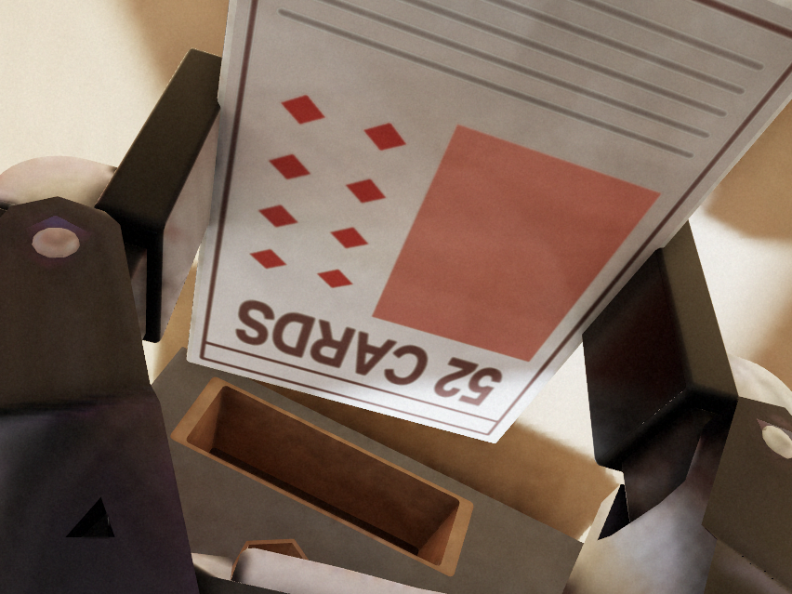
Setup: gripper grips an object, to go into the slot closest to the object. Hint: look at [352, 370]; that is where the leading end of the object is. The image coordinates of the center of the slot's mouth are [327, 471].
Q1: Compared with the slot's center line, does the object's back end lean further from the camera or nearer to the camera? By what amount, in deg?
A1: 0 degrees

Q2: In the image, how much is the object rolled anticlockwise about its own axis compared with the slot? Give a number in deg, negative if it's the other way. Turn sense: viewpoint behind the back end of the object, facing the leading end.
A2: 14

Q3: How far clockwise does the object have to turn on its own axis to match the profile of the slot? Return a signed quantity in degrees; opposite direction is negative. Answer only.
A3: 14

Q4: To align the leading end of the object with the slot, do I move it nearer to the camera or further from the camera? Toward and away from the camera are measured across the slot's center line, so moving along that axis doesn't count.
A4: nearer

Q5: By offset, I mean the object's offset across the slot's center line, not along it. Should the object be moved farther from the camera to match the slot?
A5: No

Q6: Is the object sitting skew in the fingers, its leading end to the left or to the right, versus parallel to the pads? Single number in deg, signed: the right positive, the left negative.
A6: 0
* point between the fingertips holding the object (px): [431, 168]
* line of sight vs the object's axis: 39 degrees
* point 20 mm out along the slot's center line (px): [347, 428]
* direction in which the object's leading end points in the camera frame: [-0.28, 0.60, 0.75]
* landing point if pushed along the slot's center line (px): [319, 447]
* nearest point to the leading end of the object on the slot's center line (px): [362, 397]
